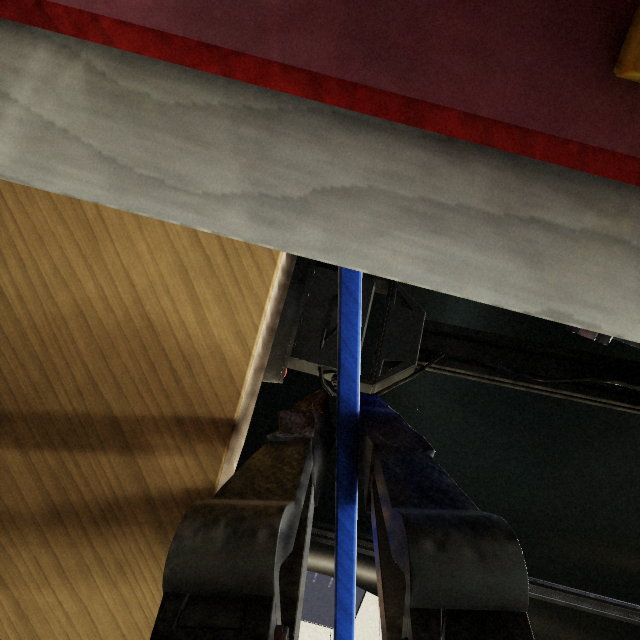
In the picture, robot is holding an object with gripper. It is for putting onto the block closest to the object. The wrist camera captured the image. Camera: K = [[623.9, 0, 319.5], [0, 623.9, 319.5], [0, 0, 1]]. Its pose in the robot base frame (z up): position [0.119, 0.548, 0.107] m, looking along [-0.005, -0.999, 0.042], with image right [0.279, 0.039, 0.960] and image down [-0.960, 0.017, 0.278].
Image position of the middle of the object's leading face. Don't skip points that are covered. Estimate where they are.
[340, 358]
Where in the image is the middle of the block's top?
[256, 382]
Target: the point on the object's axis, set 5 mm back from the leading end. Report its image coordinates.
[353, 358]
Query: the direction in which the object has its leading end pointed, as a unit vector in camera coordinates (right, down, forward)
[-1.00, -0.02, 0.04]
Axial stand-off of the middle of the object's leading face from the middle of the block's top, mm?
28.8 mm
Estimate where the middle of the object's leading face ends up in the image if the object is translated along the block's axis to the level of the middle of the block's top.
[269, 338]
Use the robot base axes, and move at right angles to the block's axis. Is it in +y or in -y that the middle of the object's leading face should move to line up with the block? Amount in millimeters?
Can't tell exactly from this view: probably between 8.0 mm -y and 5.0 mm +y. A closer look or another angle would help.
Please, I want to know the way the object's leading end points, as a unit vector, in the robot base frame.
[-0.26, -0.08, -0.96]
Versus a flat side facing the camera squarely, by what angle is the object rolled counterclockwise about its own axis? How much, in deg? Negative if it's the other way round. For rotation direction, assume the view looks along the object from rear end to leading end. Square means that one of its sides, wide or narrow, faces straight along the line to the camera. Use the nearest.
14.1
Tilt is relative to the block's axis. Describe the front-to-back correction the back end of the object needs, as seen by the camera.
Leaning away from the camera
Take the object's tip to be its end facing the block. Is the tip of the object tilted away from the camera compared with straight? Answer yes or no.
yes
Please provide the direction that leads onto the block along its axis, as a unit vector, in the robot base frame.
[0.00, 0.00, -1.00]
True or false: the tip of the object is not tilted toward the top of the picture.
True
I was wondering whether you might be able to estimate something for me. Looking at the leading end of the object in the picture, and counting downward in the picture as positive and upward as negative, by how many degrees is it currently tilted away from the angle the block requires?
+14.7°
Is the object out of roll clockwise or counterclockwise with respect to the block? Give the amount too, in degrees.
clockwise, 1.7°
